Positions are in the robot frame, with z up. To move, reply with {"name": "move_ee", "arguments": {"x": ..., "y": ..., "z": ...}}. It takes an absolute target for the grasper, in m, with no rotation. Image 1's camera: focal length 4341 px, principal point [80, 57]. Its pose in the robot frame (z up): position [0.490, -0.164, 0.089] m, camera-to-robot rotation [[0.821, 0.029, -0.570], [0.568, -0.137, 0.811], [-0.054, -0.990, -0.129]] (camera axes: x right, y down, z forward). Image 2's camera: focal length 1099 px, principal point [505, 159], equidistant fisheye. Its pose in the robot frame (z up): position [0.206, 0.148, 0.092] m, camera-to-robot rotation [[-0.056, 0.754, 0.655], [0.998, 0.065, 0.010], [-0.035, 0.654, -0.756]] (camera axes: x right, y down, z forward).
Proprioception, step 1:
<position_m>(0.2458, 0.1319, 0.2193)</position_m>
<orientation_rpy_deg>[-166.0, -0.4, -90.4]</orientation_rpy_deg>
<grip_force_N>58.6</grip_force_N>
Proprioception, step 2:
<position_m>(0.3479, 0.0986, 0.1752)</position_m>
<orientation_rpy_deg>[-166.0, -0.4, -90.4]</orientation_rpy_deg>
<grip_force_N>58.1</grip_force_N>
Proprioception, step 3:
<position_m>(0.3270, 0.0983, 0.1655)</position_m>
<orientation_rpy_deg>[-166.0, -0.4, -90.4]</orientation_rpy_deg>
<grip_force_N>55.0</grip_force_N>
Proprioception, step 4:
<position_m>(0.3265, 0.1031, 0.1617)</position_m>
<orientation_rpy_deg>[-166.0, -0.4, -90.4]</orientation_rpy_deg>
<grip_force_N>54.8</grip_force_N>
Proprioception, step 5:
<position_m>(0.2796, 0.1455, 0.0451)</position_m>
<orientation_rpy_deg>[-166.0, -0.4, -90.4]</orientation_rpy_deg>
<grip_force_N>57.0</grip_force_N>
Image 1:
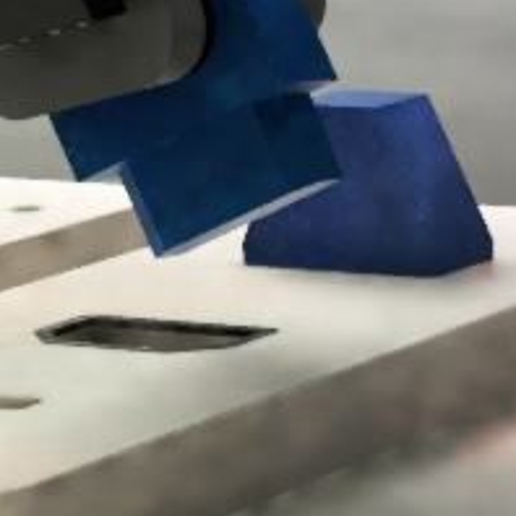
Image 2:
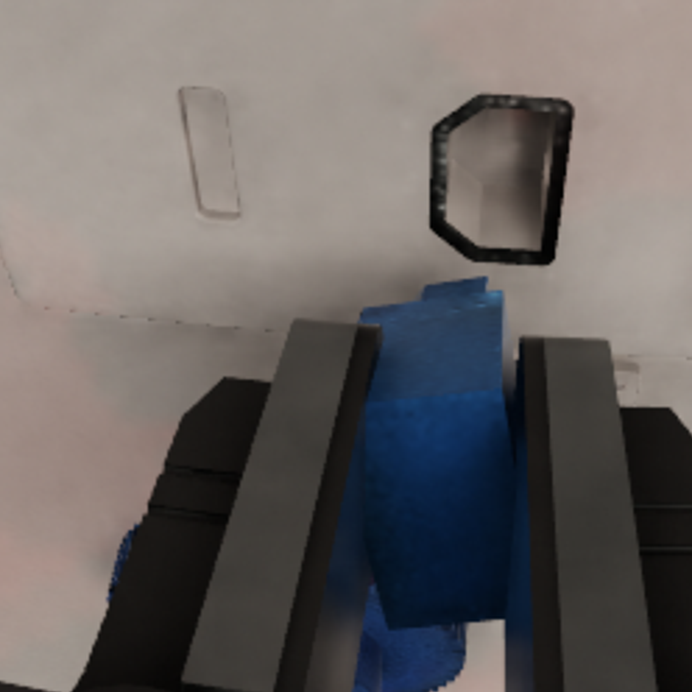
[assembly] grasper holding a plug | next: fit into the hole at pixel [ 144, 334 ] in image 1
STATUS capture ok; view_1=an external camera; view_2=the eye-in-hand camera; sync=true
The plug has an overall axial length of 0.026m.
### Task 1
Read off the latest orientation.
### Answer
[-166.0, -0.4, -90.4]
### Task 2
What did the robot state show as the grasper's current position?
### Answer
(0.2796, 0.1455, 0.0451)
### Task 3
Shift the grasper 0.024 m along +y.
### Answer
{"name": "move_ee", "arguments": {"x": 0.2796, "y": 0.1695, "z": 0.0451}}
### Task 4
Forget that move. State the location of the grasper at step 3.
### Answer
(0.3270, 0.0983, 0.1655)
